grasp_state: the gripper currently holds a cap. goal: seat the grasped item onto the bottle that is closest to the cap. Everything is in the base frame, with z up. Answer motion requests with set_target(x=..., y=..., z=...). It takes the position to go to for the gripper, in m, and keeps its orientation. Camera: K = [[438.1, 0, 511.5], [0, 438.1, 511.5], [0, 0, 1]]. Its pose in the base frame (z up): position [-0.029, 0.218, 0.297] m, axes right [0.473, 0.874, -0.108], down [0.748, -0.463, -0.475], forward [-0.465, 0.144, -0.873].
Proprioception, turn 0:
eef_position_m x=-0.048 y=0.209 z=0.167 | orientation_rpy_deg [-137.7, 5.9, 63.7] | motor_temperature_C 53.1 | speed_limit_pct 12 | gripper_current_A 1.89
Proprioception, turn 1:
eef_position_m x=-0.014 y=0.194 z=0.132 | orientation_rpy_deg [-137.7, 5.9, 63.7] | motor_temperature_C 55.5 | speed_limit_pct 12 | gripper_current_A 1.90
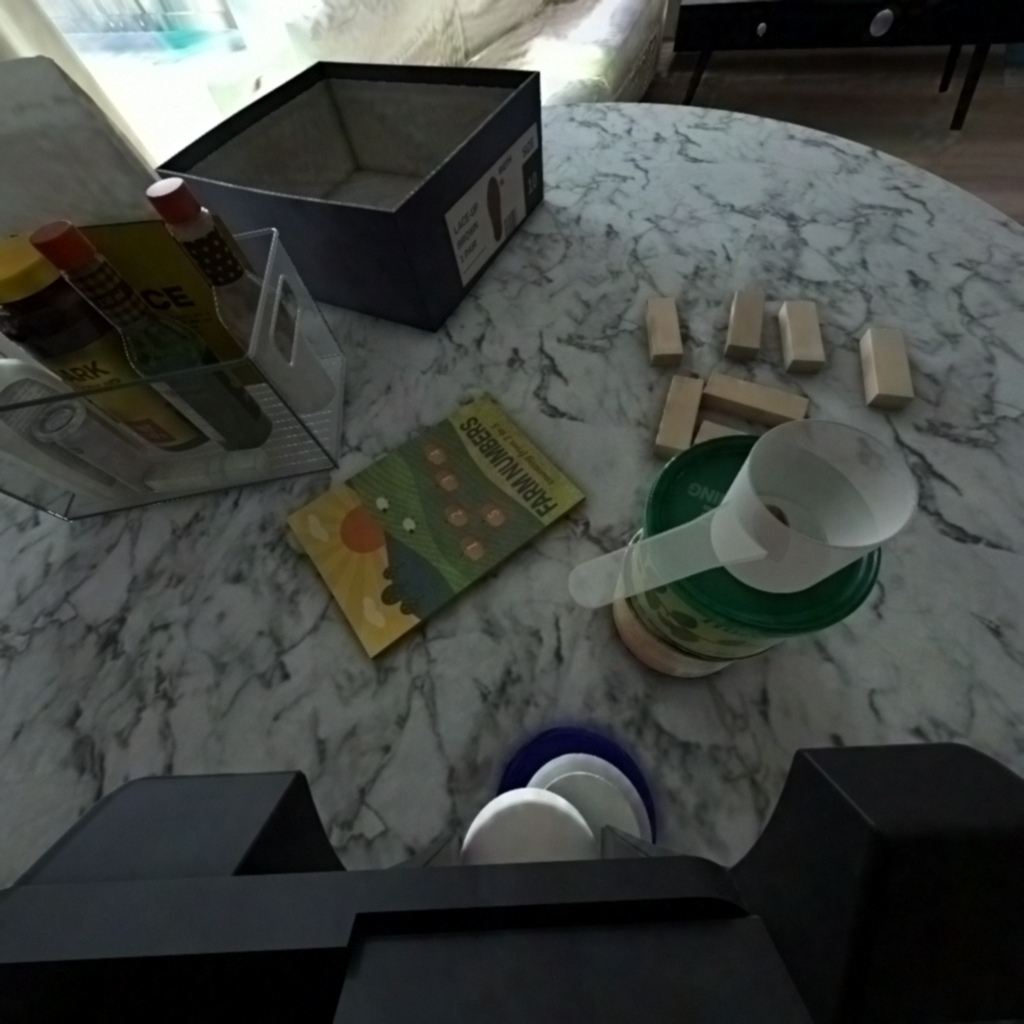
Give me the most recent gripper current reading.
1.90 A
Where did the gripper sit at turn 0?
x=-0.048 y=0.209 z=0.167
